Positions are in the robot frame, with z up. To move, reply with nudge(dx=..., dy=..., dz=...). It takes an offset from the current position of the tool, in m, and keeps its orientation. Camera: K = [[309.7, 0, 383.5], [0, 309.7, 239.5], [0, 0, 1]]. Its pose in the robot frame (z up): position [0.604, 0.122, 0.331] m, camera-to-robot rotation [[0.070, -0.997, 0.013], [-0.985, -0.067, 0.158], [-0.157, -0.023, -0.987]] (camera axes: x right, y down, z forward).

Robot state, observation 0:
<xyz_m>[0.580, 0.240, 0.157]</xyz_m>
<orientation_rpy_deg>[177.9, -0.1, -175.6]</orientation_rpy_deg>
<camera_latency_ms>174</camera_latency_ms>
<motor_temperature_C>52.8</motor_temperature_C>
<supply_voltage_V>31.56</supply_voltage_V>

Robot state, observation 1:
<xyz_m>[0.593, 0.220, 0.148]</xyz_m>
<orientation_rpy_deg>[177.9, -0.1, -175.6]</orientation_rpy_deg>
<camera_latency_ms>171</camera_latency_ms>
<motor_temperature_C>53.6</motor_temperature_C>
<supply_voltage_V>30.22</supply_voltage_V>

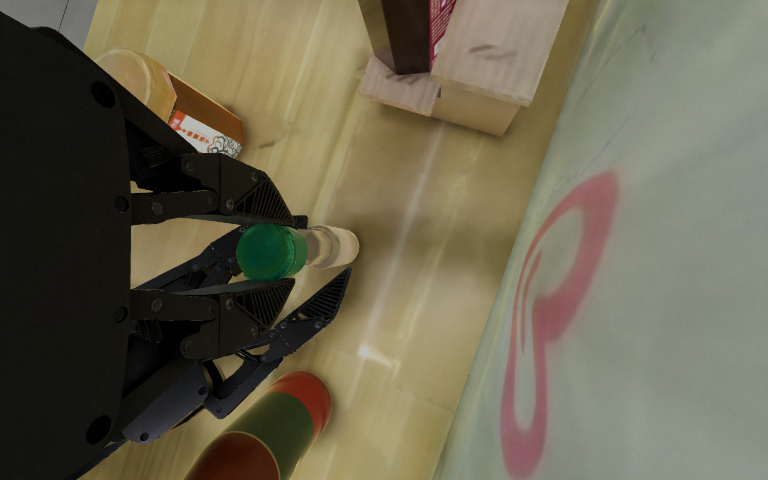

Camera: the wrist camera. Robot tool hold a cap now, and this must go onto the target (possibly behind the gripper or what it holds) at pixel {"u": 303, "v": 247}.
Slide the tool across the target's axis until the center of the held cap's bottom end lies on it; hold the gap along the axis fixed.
nudge(dx=0.003, dy=-0.002, dz=0.000)

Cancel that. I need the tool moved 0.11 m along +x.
nudge(dx=0.110, dy=0.000, dz=0.000)

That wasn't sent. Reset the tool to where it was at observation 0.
nudge(dx=-0.013, dy=0.020, dz=0.009)
